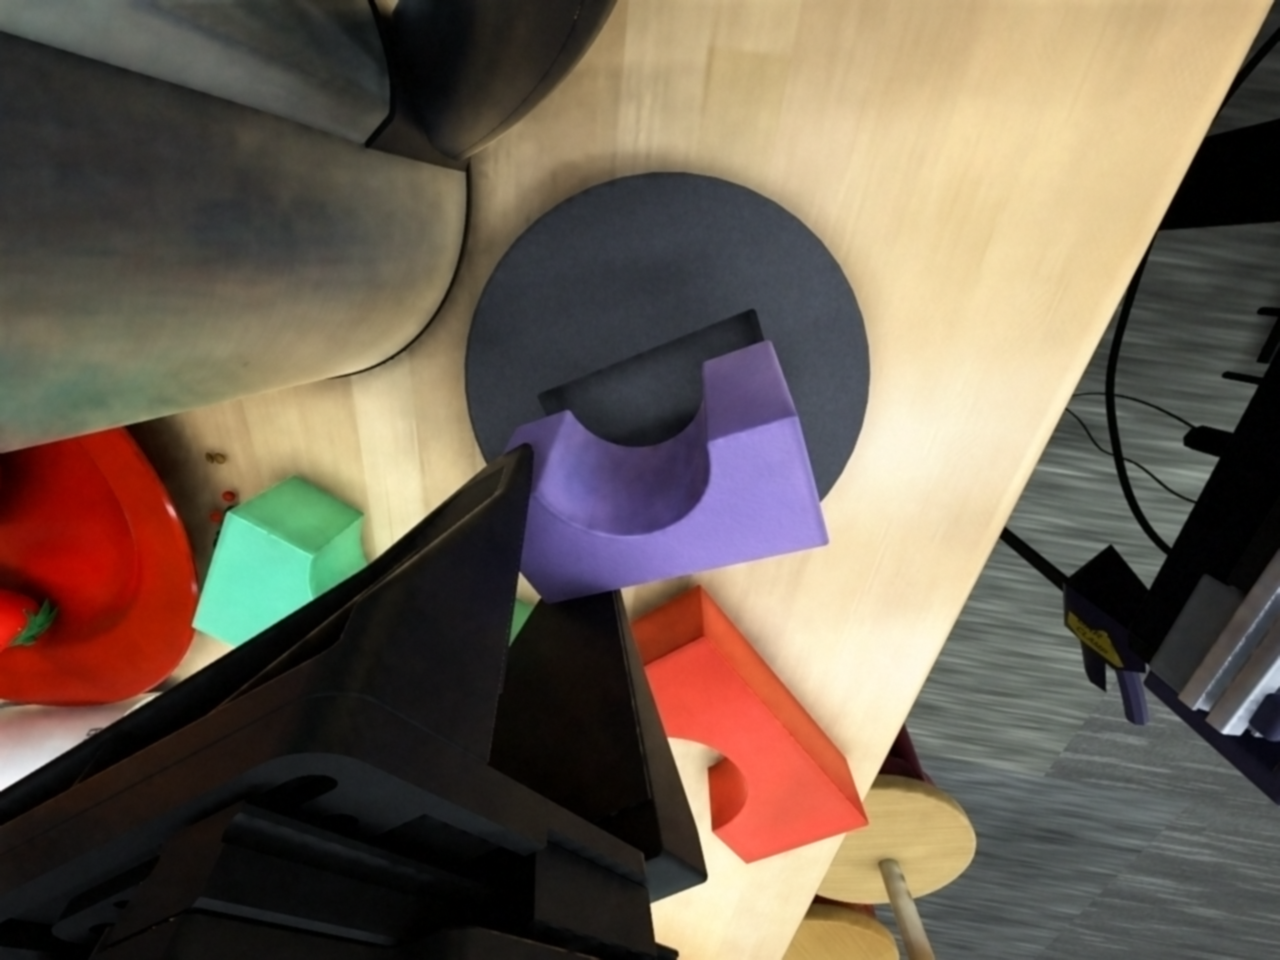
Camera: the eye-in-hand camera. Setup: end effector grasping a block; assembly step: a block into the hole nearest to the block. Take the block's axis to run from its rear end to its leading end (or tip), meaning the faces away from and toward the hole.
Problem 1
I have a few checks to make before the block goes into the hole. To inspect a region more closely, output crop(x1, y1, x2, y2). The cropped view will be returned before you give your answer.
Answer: crop(490, 260, 890, 660)
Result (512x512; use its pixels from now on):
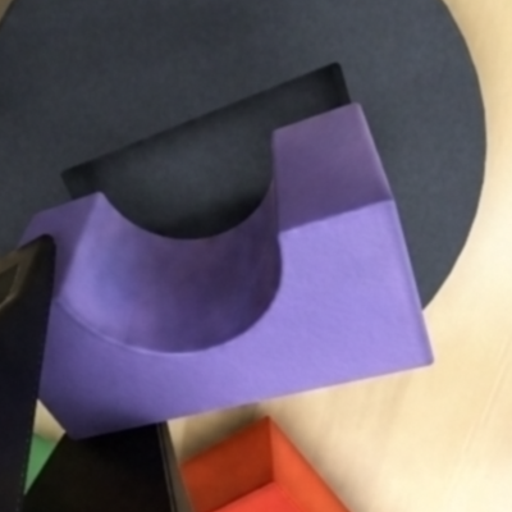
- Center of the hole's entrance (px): (219, 189)
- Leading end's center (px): (212, 229)
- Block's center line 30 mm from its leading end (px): (203, 317)
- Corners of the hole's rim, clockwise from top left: (58, 172), (339, 60), (381, 207), (119, 296)
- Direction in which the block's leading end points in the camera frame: [0.08, -0.62, 0.78]
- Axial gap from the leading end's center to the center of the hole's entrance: 32.4 mm
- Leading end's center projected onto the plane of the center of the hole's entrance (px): (216, 190)

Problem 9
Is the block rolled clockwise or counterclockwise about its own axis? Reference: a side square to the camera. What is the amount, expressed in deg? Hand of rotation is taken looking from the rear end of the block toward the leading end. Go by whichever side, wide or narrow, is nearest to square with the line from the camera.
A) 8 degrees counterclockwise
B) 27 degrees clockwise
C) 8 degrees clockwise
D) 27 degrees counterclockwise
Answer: D

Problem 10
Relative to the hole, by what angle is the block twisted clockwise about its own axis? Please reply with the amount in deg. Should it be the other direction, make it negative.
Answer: 0

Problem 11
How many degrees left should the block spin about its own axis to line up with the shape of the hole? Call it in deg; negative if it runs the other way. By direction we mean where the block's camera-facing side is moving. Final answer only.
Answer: 0

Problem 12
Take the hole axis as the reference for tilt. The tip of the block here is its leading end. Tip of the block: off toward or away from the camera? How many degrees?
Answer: Toward, 14°

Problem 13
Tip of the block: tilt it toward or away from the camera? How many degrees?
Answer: Away, 14°
